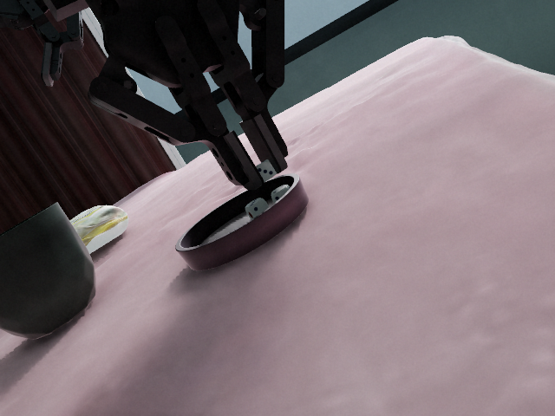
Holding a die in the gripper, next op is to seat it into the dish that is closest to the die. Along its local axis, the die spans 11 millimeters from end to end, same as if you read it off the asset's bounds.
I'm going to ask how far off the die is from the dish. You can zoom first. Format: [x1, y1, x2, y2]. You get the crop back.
[110, 20, 400, 310]
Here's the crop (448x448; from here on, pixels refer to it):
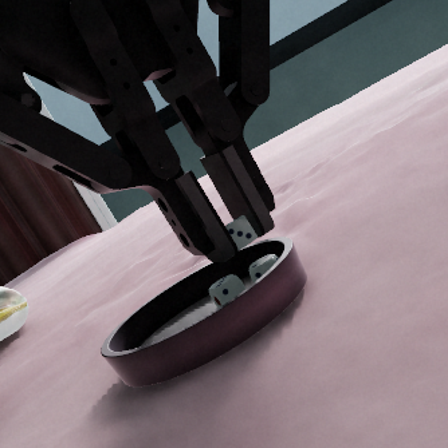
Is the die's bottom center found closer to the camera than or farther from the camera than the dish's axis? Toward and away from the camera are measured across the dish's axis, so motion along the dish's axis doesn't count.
Farther
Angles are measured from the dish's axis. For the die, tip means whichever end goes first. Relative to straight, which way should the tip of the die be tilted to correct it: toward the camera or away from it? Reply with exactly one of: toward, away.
away
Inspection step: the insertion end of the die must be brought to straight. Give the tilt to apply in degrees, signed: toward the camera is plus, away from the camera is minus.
-7°
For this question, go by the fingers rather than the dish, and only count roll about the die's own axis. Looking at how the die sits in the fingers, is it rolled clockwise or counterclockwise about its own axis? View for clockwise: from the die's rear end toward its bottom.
Clockwise
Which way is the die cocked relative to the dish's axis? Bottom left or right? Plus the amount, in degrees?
Right, 3°
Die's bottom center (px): [246, 244]
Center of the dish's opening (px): [195, 293]
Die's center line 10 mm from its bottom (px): [233, 223]
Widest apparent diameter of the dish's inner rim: 202 px
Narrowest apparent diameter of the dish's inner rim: 42 px
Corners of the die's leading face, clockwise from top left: [235, 250], [257, 236], [258, 237], [235, 252]
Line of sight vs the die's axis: 86°
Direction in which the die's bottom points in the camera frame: [0.54, 0.83, 0.13]
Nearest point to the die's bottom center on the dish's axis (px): [190, 285]
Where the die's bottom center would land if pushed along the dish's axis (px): [251, 252]
